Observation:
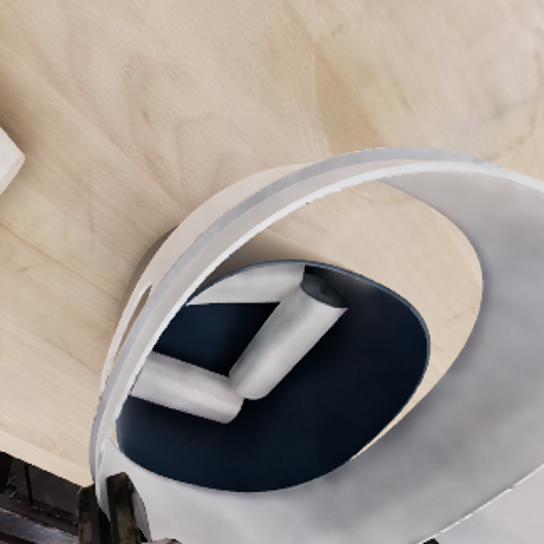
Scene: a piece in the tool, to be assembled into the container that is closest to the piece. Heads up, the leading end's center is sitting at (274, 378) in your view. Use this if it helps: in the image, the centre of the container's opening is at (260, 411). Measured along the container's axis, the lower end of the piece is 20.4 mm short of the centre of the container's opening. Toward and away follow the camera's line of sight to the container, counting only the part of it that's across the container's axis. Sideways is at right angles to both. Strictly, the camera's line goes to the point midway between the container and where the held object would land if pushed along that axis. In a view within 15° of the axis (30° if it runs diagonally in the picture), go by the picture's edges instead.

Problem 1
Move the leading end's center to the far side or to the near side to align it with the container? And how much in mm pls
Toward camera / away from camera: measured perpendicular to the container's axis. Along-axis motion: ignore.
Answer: 32.3 mm to the far side
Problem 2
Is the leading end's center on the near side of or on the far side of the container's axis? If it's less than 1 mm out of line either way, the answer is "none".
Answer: Near side
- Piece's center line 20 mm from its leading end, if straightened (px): (300, 411)
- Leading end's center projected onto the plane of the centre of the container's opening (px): (254, 351)
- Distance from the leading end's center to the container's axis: 34.4 mm
